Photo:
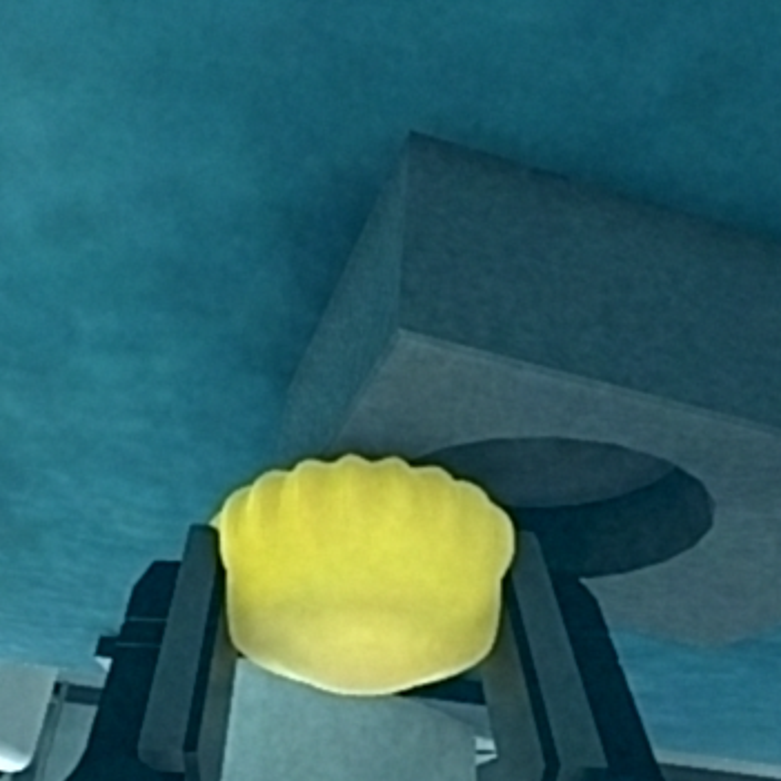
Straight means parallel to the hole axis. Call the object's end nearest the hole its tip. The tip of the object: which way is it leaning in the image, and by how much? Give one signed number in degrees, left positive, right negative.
6°
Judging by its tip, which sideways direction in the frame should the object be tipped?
Right
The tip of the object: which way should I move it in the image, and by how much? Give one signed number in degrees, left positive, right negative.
-6°
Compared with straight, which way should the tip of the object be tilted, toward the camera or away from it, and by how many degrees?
Toward the camera, 5°
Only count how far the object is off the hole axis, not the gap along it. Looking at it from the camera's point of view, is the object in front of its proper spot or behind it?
behind
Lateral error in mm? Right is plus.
-26.1 mm
